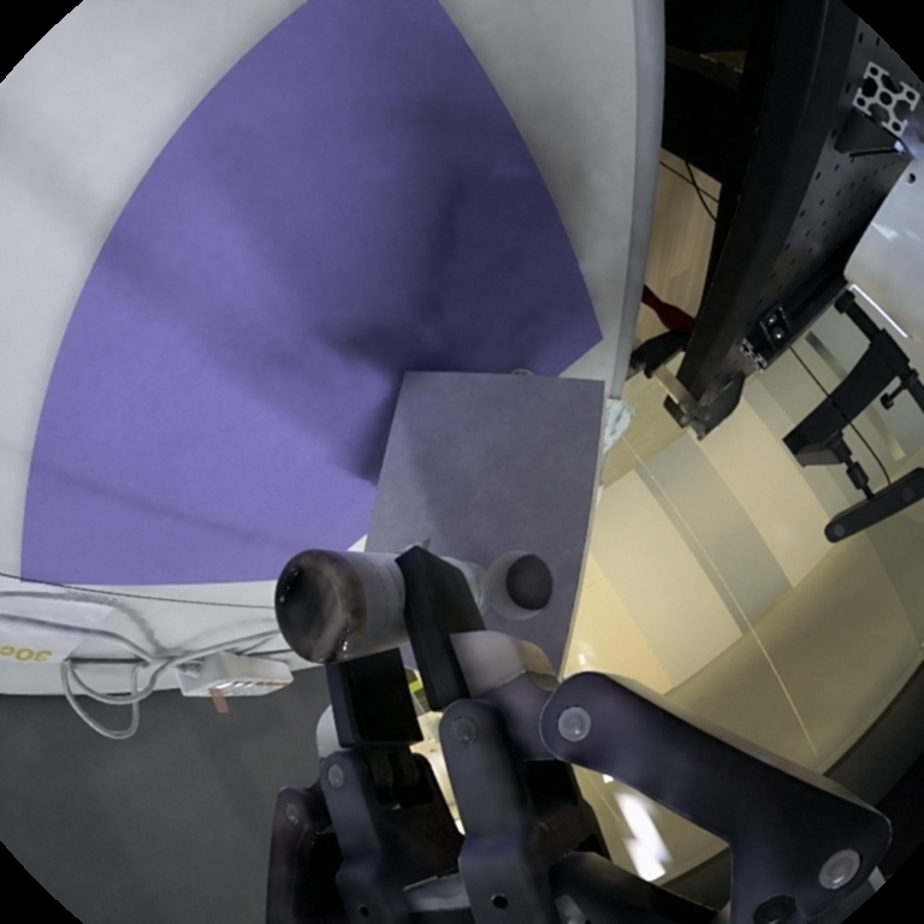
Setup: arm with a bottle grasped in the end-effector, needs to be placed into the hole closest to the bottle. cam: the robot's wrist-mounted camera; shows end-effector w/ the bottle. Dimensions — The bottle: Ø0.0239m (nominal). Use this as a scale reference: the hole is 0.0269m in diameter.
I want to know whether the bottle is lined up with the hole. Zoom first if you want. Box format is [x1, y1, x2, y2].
[240, 410, 640, 810]
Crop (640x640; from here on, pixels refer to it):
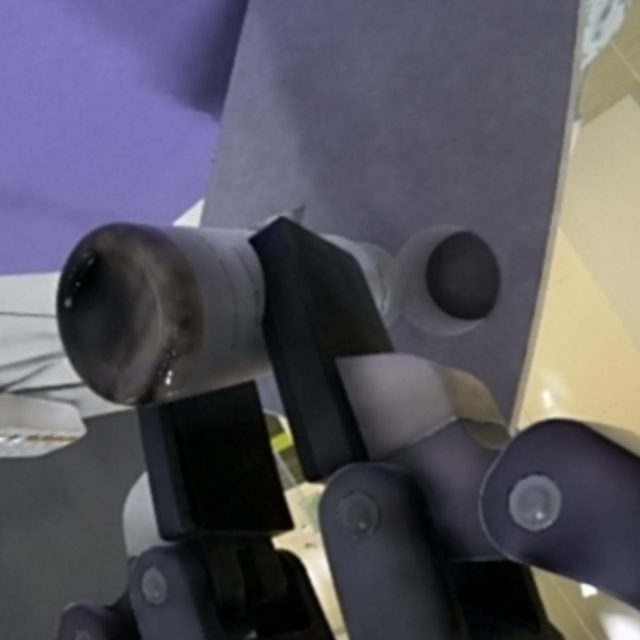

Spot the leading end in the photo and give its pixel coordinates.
(363, 289)

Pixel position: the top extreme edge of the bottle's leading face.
(363, 242)

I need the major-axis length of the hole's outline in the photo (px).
111

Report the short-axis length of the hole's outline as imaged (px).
109

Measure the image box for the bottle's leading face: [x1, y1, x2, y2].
[321, 242, 407, 335]

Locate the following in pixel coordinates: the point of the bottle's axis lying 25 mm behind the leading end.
(310, 296)

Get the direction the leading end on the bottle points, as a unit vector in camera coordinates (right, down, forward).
[0.41, 0.23, 0.88]

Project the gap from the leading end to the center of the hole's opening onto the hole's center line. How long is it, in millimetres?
Hard to tell when looking along the axis: roughly 7 to 24 mm. A look from the side would settle it.

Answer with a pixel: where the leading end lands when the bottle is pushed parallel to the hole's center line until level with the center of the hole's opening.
(383, 286)

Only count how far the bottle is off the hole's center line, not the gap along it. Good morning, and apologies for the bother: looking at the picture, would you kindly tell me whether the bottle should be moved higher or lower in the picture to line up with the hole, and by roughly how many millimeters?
Higher, by 1 mm

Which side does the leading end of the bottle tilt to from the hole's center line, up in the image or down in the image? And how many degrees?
1° up

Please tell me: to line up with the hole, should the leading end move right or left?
Right

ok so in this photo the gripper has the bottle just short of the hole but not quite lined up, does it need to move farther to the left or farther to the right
farther to the right
